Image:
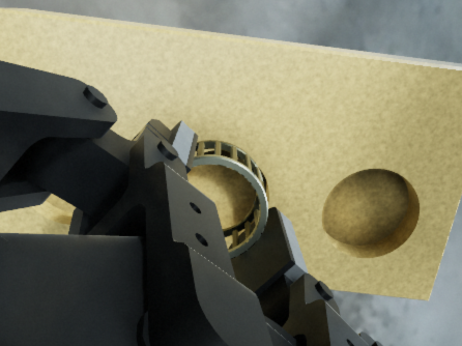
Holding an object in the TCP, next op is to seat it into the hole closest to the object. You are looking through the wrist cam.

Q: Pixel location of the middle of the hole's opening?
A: (220, 197)
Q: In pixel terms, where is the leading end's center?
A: (211, 189)
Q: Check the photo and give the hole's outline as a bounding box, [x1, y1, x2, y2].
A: [171, 150, 269, 241]
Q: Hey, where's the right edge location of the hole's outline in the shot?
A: (269, 197)
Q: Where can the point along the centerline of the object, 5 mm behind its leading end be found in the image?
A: (211, 195)
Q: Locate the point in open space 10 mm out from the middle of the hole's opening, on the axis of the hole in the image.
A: (220, 207)
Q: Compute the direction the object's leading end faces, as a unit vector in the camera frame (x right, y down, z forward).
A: [0.03, -0.36, 0.93]
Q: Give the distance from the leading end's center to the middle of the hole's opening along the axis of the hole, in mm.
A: 16.4 mm
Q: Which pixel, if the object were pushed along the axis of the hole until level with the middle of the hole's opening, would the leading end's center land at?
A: (212, 174)
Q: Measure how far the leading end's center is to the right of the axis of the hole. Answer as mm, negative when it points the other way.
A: -2.9
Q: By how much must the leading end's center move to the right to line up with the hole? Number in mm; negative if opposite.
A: +2.9
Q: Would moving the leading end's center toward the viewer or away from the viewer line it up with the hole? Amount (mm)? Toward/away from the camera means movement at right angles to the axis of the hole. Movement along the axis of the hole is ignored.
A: Away, 8.7 mm
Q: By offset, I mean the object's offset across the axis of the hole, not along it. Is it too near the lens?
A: Yes
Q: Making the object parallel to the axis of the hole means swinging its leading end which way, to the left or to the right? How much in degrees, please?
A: Left, 1°
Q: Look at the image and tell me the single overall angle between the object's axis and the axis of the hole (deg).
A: 1°
